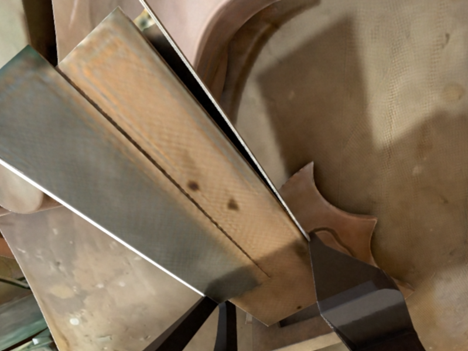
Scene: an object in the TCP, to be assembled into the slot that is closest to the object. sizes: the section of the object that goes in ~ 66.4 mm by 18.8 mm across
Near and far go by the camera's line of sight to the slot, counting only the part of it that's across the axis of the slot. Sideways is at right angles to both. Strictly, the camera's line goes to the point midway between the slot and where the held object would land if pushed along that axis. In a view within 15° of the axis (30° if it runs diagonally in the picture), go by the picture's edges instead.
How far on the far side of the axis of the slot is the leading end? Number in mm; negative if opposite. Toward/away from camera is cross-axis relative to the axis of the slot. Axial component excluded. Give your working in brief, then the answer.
Leading end at [300, 298], slot at [312, 304]
Gap along the axis ≈ 19.4 mm
Pushed straight in, it lands at [306, 309]
Its miss has a component of 1.4 px toward the camera
Scale that way ≈ 1.17 px/mm
Offset = 1.4 / 1.17 = 1.2 mm
=> -1.2
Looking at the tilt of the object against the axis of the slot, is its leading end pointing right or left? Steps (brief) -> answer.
Leading end at [300, 298]
50 mm back along its center line: [260, 260]
If it were straight, that would be at [279, 259]
The difference has a component of 18.0 px left
At about 1.71 px/mm, that's 18.0 / 1.71 = 10.5 mm
Its tail end leans asin(10.5 / 50) = 12° that way, so its leading end points right
=> right
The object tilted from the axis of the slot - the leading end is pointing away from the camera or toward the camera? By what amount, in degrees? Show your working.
Leading end at [300, 298]
50 mm back along its center line: [260, 260]
If it were straight, that would be at [279, 259]
The difference has a component of 9.9 px away from the camera
At about 1.24 px/mm, that's 9.9 / 1.24 = 8.0 mm
Its tail end leans asin(8.0 / 50) = 9° that way, so its leading end points toward the camera
=> toward, 9°
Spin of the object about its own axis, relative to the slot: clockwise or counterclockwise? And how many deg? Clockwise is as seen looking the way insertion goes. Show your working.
Across its leading end, its midline runs from [265, 317] to [338, 279]
Matched to the slot, that would run from [265, 316] to [338, 280]
So it's rolled about 1° counterclockwise
=> counterclockwise, 1°
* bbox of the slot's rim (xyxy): [272, 283, 355, 327]
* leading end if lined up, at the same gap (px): [306, 293]
